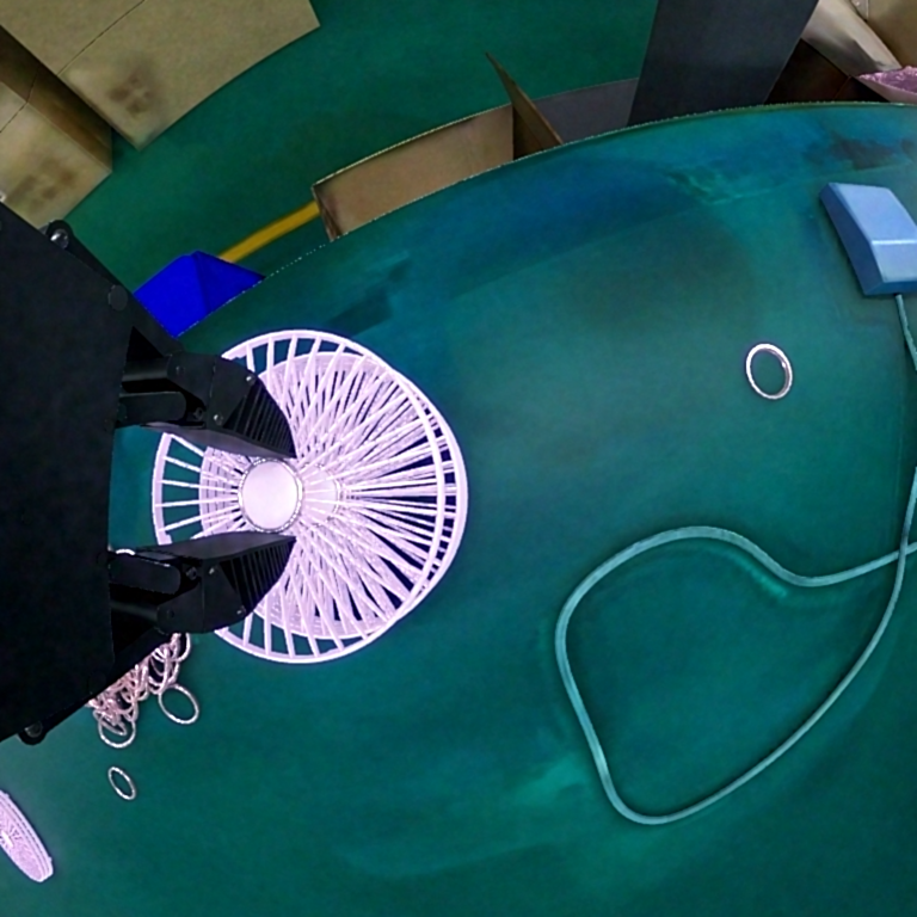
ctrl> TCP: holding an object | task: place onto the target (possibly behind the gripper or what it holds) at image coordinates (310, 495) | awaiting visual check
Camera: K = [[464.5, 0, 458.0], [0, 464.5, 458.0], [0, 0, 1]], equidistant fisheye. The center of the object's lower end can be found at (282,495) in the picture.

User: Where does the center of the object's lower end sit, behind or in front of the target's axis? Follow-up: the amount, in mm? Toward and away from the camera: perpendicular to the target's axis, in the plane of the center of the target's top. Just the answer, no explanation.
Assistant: behind, 2.9 mm
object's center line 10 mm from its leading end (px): (270,495)
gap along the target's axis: 22.9 mm
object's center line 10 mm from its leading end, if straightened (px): (270,495)
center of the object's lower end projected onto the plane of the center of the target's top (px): (304,496)
